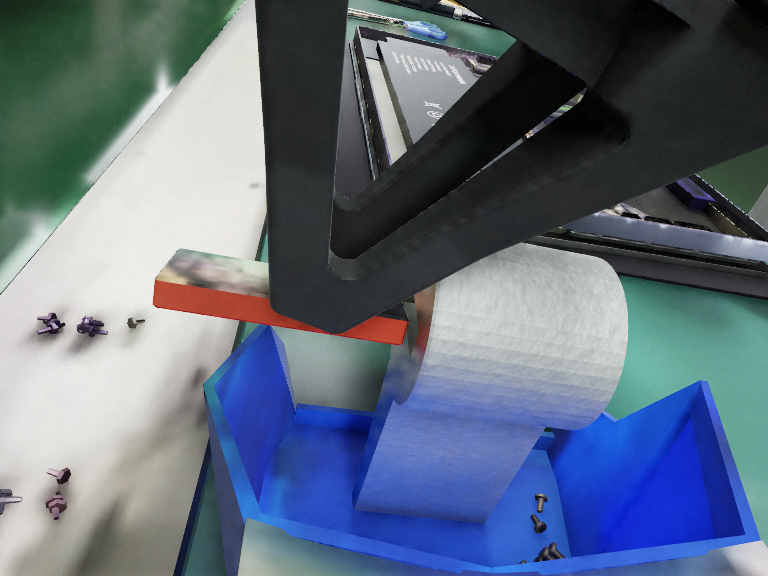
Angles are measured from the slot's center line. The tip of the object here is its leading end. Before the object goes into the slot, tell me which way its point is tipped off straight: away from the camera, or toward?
Away
